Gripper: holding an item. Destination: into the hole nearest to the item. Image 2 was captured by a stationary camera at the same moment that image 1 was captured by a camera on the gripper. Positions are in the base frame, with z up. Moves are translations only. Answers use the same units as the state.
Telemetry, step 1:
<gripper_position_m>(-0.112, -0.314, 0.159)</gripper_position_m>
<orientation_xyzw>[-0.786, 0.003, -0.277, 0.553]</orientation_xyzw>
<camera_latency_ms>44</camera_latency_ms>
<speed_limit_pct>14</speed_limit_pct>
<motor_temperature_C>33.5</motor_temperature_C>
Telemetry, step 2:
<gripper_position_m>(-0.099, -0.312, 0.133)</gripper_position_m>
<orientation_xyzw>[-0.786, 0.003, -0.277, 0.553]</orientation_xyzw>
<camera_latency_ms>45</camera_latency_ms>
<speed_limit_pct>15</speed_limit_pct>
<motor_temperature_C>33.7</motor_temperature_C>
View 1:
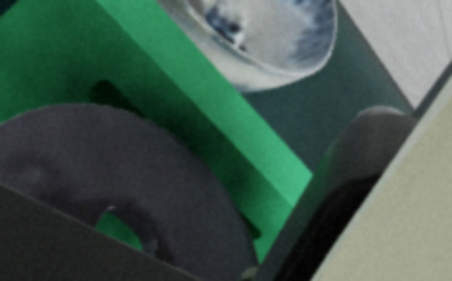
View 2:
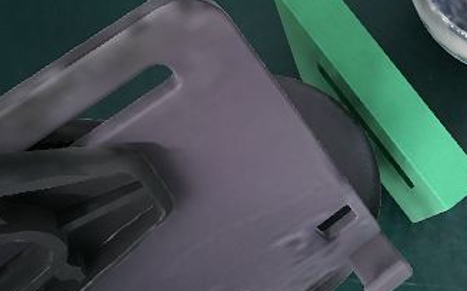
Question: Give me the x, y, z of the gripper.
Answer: (-0.099, -0.312, 0.133)
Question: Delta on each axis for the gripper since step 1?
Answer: (0.013, 0.002, -0.026)
